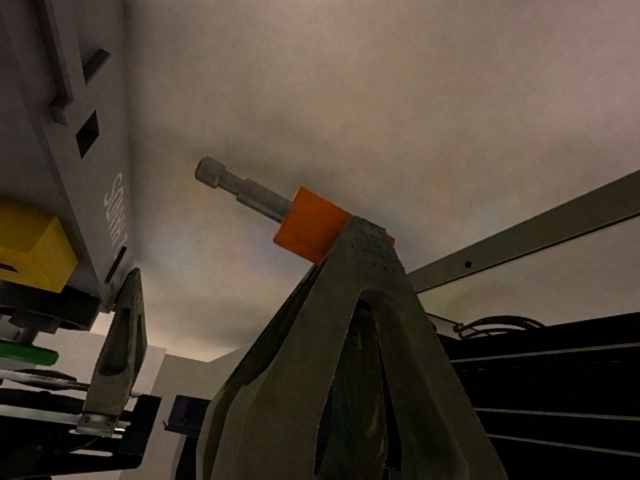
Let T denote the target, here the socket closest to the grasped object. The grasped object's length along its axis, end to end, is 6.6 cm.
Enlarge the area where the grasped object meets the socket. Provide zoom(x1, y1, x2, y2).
zoom(0, 10, 290, 300)
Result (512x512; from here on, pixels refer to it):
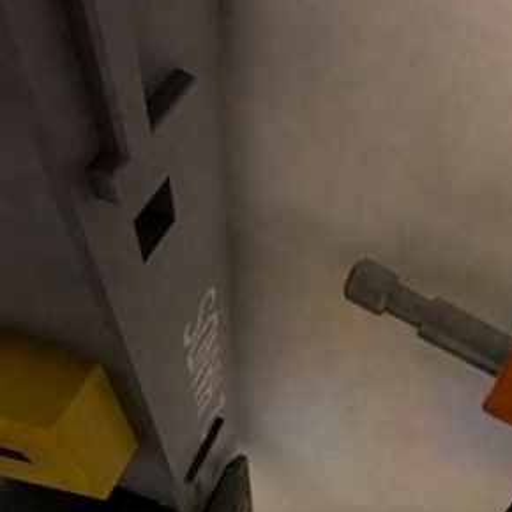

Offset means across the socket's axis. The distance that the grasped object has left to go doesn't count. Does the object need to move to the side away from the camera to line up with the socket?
No

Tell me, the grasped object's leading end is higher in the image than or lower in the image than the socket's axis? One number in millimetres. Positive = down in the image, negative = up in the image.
-3.4

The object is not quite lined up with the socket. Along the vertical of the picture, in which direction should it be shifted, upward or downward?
Downward

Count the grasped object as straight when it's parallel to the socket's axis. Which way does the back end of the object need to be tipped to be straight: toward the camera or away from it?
The back end needs to be tipped away from the camera.

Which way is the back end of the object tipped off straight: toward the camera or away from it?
The back end is tipped toward the camera.
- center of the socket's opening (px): (155, 220)
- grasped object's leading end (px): (353, 276)
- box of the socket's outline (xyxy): [133, 174, 175, 264]
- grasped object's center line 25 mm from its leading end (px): (488, 348)
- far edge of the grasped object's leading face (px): (359, 279)
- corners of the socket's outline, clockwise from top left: (168, 174), (175, 219), (143, 264), (133, 221)
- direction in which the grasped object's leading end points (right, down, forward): [-0.87, -0.46, -0.19]
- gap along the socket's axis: 26.4 mm
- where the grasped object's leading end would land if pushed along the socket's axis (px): (175, 202)
